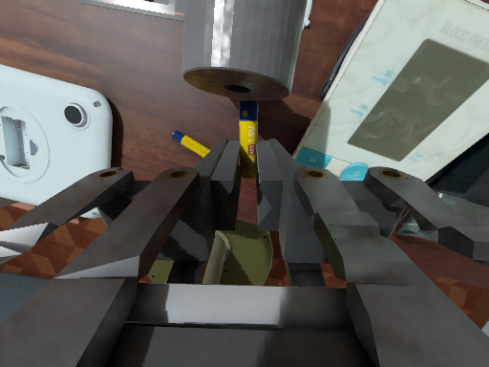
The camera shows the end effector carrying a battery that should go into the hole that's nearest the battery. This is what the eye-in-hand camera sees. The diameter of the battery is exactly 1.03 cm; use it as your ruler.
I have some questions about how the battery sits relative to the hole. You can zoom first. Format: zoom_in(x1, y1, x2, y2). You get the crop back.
zoom_in(210, 60, 320, 170)
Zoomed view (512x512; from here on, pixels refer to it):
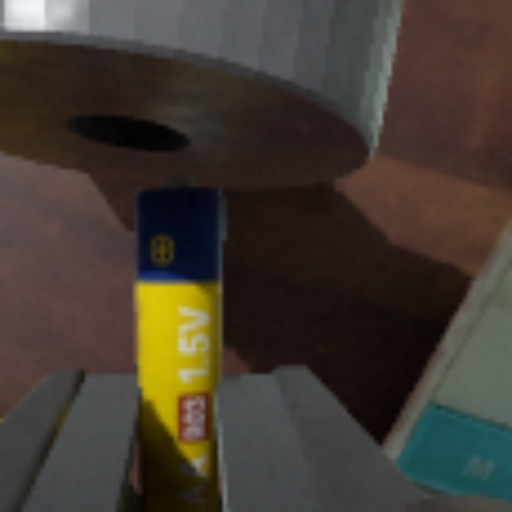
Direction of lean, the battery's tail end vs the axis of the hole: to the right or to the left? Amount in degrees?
7.8 deg right
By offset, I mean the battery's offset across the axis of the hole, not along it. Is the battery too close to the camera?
No.
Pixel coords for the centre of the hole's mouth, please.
x=128, y=134
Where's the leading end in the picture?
x=179, y=176
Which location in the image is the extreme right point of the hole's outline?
x=191, y=143
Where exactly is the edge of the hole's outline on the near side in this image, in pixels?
x=127, y=116
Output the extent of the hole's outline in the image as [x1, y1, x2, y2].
[64, 114, 191, 151]
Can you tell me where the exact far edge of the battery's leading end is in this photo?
x=176, y=180
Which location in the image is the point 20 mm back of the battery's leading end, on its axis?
x=178, y=357
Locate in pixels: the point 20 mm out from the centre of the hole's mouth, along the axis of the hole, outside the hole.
x=108, y=325
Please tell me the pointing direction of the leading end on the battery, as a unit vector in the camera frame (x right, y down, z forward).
[-0.01, -0.93, -0.38]
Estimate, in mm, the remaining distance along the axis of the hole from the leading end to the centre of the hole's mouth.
3 mm
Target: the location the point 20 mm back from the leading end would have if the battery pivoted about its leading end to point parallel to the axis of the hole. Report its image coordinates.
x=157, y=357
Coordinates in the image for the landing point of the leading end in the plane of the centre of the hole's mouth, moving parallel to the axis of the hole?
x=182, y=149
